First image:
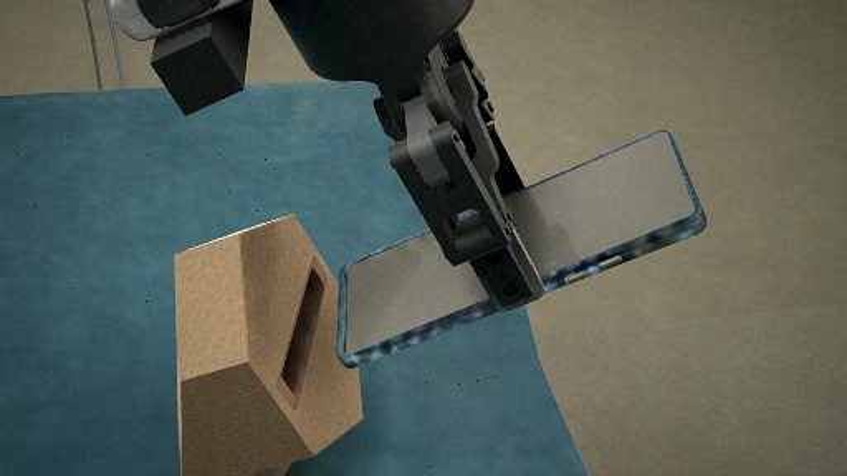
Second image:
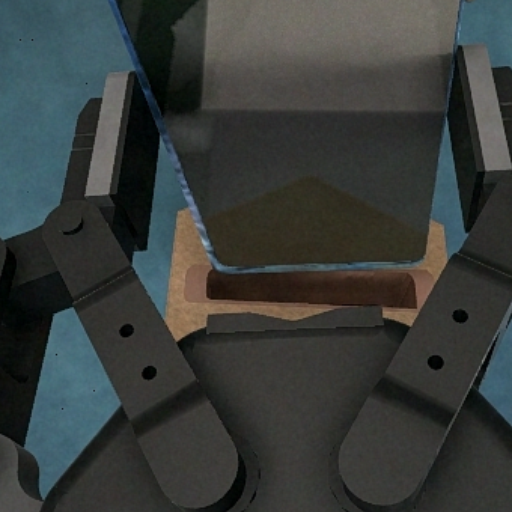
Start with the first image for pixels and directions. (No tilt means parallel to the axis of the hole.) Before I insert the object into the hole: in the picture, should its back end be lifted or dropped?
Dropped
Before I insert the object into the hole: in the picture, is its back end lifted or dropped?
Lifted
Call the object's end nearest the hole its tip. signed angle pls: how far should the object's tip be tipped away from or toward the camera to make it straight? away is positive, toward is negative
+7.4°
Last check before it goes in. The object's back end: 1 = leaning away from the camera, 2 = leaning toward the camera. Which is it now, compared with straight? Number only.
1
